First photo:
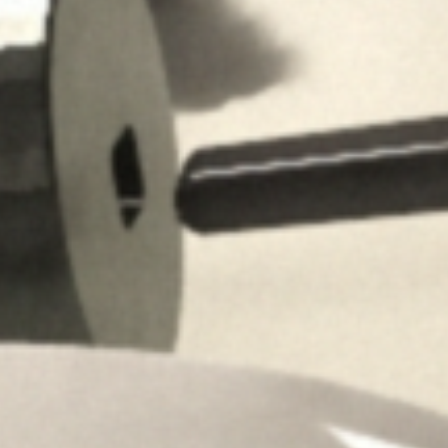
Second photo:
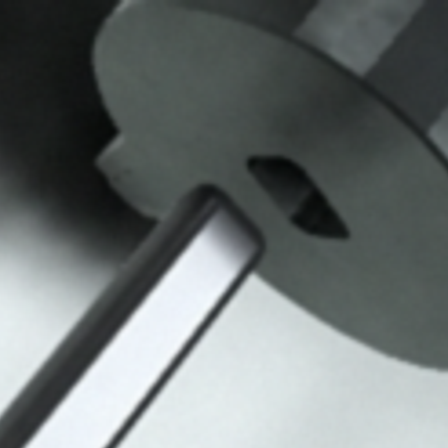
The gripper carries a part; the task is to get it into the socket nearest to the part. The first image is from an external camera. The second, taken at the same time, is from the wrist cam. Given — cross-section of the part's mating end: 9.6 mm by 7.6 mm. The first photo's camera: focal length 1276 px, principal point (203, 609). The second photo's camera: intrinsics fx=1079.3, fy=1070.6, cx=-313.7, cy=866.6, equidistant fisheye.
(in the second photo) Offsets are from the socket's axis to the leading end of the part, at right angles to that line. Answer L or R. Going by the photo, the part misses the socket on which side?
L
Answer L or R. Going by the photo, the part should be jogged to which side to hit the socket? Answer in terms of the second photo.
R
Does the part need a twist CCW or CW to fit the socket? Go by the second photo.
It needs a 6° twist CW.
